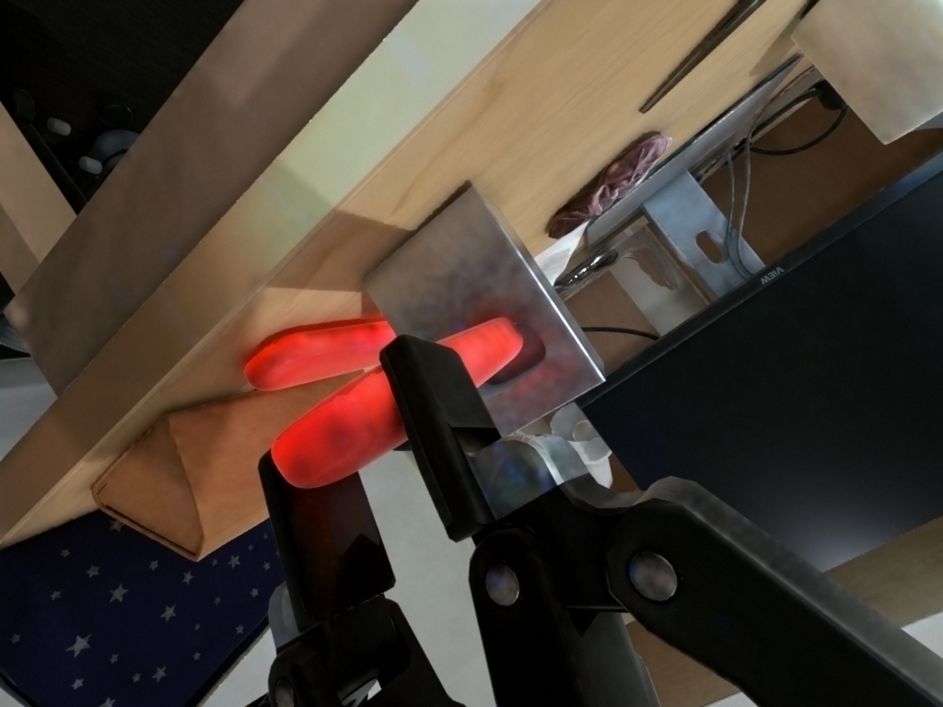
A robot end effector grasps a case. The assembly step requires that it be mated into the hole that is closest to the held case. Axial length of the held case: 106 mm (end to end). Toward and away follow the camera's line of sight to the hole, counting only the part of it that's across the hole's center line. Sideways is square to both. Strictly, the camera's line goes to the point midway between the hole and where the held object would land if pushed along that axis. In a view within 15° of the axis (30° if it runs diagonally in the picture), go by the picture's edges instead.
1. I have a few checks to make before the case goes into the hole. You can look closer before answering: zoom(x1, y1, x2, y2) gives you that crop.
zoom(260, 190, 600, 530)
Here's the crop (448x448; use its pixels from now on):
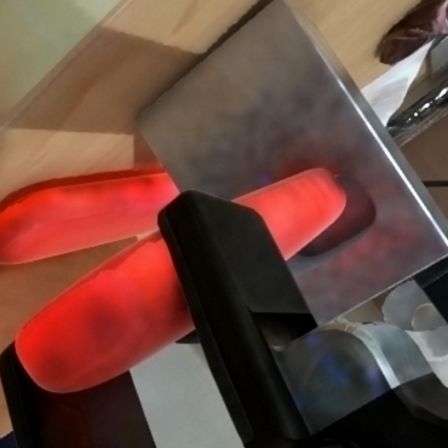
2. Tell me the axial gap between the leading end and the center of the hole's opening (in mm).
6.2
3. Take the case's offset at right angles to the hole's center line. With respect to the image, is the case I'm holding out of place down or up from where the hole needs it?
up
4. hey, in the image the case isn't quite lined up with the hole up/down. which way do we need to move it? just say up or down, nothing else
down
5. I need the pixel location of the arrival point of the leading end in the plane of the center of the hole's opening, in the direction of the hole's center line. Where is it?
(291, 215)
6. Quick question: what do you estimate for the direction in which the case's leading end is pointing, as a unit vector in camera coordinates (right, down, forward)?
[0.28, -0.15, 0.95]
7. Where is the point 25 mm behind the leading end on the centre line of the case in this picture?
(262, 231)
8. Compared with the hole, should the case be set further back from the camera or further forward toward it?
Further forward
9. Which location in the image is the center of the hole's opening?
(310, 229)
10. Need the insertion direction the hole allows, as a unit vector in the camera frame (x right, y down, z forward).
[0.30, -0.14, 0.94]
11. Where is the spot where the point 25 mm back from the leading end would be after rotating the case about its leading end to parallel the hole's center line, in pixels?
(261, 230)
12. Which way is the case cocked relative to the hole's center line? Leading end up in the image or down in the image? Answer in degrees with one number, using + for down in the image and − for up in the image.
-1
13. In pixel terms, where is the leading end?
(286, 217)
